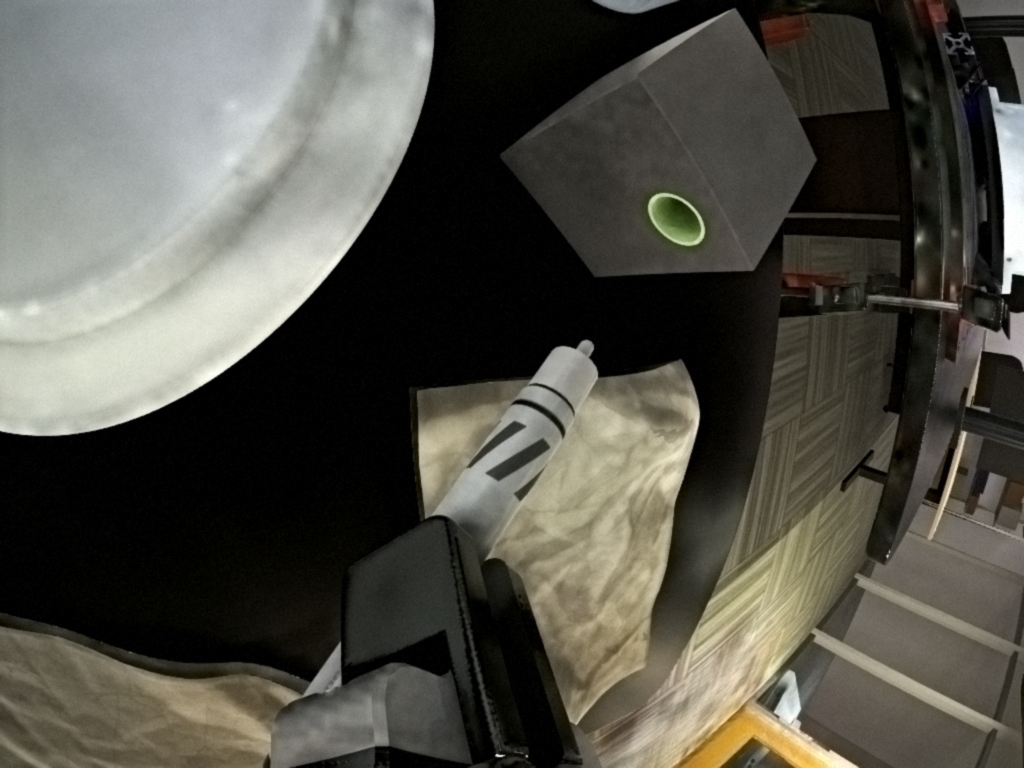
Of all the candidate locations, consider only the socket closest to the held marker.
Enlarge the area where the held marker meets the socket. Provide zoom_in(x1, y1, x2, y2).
zoom_in(370, 100, 780, 510)
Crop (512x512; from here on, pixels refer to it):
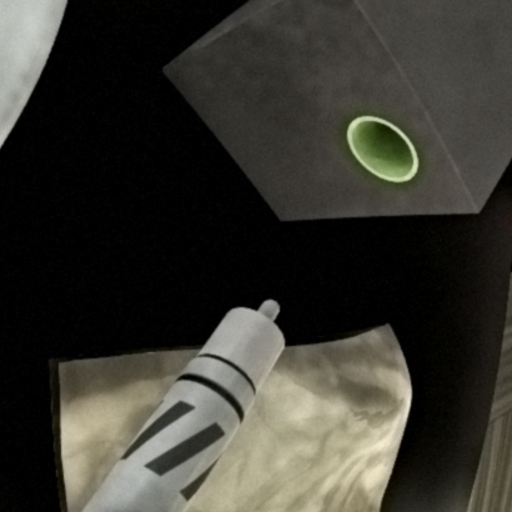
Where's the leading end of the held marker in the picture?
(274, 302)
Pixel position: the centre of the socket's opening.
(382, 149)
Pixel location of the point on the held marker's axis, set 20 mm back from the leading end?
(216, 389)
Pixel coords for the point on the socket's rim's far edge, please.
(368, 166)
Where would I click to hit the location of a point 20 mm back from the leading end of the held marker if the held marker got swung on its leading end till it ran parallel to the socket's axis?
(200, 390)
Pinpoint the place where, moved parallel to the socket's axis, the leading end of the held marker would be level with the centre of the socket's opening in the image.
(367, 188)
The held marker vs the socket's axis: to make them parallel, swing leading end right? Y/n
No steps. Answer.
Yes
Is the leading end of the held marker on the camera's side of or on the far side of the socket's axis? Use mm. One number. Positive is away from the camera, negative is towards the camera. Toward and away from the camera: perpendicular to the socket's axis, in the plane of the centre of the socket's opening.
12.1
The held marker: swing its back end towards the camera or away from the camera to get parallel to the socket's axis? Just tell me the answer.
Away
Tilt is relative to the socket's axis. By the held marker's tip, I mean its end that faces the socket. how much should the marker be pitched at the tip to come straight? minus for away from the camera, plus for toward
+16°
